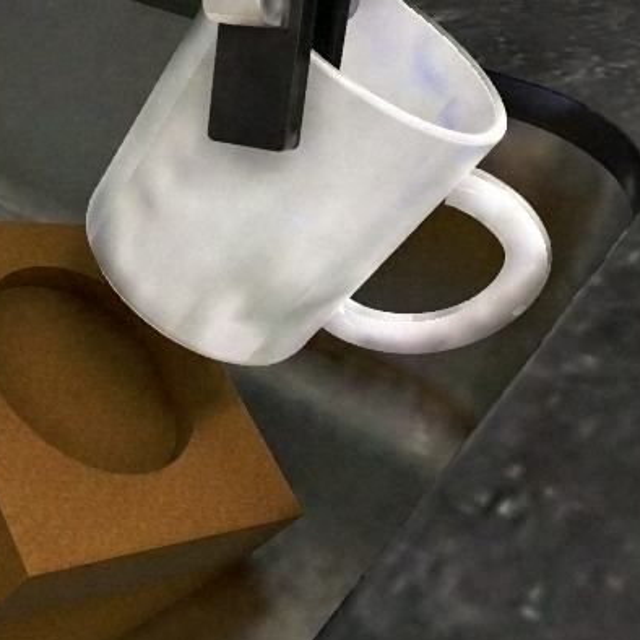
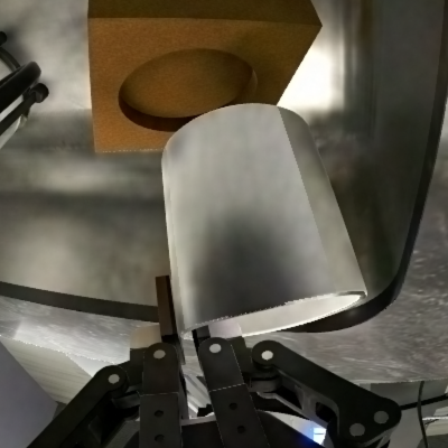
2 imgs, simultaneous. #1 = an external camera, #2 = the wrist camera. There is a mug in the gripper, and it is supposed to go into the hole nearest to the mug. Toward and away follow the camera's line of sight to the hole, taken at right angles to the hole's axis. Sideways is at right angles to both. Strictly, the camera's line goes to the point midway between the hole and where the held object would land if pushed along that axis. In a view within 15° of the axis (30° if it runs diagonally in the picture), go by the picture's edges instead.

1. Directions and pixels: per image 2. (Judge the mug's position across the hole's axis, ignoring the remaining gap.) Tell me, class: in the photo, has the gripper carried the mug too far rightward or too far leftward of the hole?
It has carried it too far rightward.
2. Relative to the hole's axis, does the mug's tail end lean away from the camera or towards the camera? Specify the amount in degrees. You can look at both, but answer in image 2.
Towards, 5°
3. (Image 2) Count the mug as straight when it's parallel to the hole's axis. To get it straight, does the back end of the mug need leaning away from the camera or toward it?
Away from the camera
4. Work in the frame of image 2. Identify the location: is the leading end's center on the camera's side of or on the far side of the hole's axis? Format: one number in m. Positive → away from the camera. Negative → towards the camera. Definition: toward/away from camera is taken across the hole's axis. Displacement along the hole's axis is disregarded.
-0.0005
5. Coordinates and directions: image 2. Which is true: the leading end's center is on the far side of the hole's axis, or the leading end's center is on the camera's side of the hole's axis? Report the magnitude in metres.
Camera's side, 0.0005 m
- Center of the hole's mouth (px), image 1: (92, 364)
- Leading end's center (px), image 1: (194, 273)
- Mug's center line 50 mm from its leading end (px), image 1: (288, 148)
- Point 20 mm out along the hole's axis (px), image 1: (126, 327)
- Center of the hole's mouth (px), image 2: (188, 95)
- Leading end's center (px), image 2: (236, 147)
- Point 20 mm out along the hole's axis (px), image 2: (193, 126)
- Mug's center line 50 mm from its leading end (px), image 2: (256, 238)
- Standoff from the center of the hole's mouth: 0.0377 m
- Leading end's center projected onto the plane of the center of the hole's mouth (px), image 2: (223, 88)
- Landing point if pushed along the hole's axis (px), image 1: (127, 345)
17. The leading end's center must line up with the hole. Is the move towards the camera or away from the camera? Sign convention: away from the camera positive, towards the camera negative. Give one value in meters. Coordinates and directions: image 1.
-0.0192
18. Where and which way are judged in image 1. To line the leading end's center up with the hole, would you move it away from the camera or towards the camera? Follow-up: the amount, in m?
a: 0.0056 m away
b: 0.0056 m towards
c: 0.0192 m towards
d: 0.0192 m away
c
